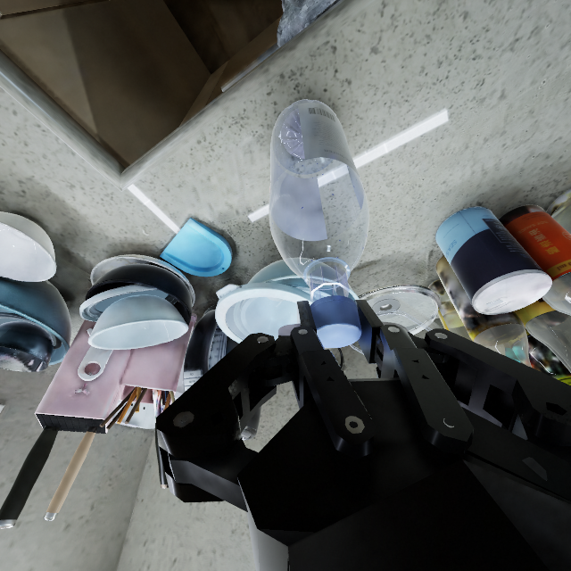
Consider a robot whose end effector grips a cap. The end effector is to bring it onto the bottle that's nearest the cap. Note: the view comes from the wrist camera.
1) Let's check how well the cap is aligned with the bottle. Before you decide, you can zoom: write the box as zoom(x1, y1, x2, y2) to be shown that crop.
zoom(280, 260, 380, 360)
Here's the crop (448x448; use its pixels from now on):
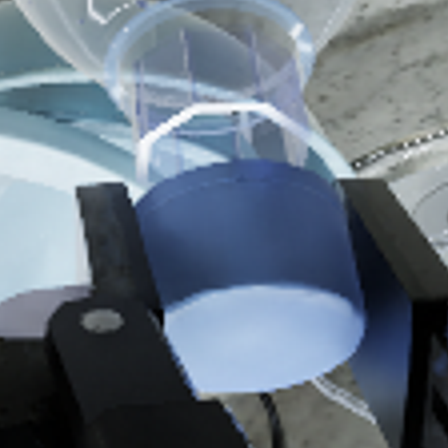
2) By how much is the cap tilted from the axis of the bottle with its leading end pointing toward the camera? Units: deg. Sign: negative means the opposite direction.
1.0
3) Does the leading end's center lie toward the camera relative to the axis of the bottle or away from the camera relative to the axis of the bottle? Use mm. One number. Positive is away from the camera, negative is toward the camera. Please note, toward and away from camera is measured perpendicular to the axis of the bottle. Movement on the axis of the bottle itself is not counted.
5.6
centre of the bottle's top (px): (222, 159)
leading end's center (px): (232, 224)
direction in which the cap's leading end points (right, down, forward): [-0.02, -0.77, 0.64]
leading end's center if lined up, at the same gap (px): (228, 200)
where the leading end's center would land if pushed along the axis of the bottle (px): (226, 183)
